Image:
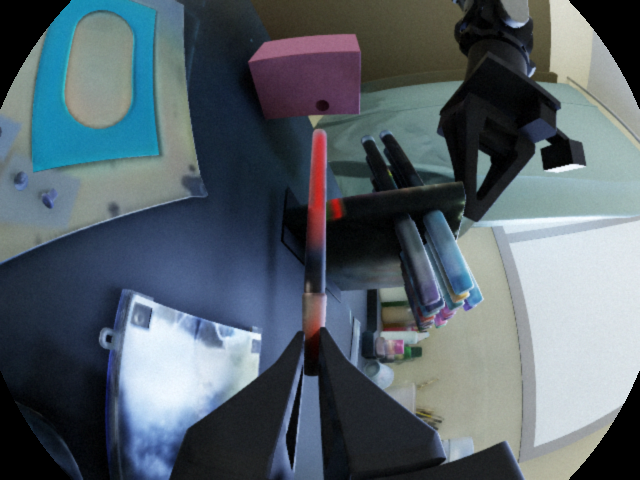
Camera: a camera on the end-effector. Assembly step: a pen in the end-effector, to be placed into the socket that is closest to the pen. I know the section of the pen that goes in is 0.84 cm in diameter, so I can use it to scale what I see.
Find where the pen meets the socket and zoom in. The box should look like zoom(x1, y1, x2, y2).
zoom(260, 60, 370, 170)
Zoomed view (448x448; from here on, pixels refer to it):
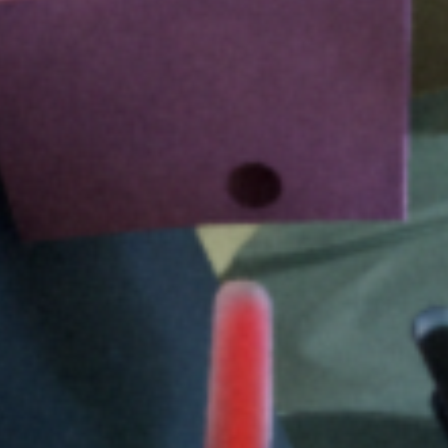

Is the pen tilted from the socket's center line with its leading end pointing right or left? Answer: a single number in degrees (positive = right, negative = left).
-2

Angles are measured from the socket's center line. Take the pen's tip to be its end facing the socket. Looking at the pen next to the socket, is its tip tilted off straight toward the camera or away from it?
Its tip is tilted off toward the camera.

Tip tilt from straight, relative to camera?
14° toward the camera.

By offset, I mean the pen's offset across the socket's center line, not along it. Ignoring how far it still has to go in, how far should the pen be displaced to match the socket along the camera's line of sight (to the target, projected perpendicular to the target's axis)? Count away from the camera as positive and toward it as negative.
+1.8 mm

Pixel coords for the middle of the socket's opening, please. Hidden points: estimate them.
(254, 186)

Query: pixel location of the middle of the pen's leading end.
(243, 290)

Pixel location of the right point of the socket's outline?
(282, 188)

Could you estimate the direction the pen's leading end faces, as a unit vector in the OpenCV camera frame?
[0.03, -0.98, 0.21]

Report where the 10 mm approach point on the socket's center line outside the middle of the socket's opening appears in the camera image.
(251, 217)

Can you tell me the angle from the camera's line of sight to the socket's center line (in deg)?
31

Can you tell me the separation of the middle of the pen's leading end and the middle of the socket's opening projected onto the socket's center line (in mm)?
32.5

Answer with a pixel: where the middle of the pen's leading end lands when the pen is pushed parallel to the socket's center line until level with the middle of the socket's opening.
(253, 176)

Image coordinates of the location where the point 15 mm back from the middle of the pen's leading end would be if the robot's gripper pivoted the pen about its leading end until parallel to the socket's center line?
(237, 358)
